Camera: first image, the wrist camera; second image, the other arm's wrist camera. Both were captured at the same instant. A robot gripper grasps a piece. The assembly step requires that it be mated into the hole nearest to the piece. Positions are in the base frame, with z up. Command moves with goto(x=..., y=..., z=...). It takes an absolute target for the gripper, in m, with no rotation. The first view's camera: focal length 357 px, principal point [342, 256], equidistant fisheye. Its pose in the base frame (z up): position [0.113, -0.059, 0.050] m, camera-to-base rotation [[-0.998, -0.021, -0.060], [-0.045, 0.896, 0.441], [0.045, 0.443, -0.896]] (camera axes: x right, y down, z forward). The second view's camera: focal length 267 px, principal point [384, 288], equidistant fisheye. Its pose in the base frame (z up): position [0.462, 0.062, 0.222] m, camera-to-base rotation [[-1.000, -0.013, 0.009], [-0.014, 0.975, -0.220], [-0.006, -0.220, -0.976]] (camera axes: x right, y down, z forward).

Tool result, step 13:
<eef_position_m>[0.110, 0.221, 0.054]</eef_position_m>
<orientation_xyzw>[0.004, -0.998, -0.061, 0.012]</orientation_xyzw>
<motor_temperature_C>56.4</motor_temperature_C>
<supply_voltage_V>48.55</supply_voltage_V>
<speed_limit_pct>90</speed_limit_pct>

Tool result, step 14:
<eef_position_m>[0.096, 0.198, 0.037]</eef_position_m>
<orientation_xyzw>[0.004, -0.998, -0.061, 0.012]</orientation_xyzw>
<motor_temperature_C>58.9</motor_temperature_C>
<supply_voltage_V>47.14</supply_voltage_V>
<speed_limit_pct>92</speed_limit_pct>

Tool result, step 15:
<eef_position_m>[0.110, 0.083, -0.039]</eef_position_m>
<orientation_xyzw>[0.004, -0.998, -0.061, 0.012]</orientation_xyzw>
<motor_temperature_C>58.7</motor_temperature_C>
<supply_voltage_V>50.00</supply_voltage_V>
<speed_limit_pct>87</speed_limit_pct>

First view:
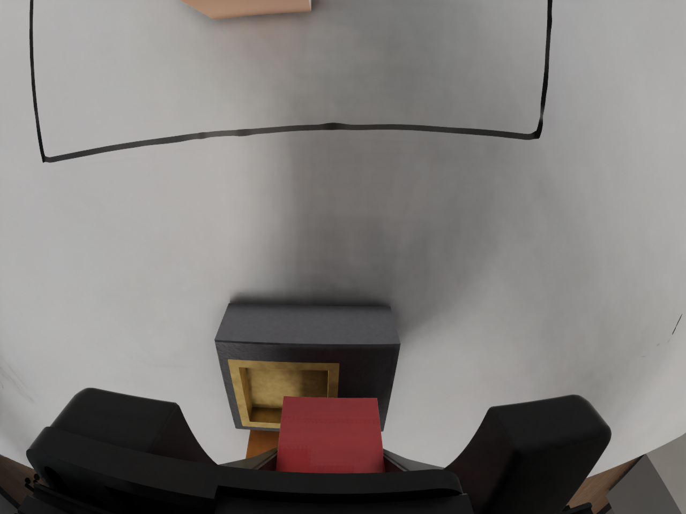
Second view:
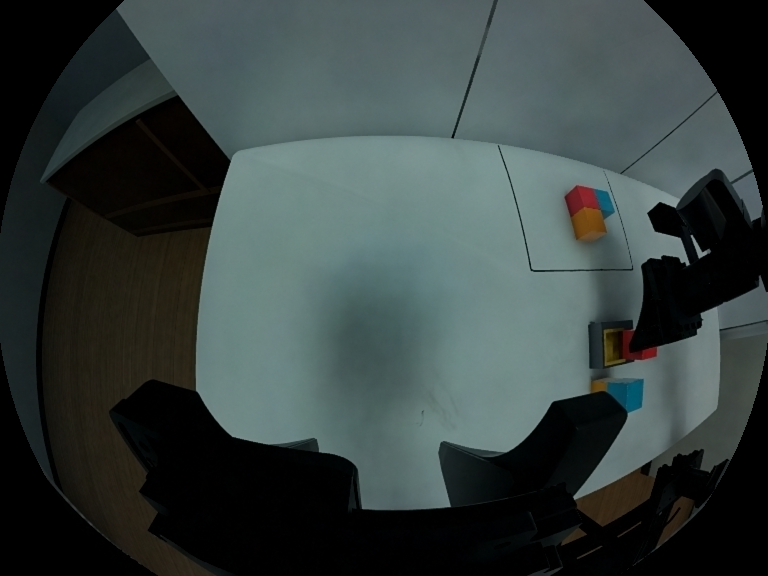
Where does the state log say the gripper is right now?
[0.110, 0.083, -0.039]
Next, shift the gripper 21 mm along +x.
goto(x=0.131, y=0.083, z=-0.039)
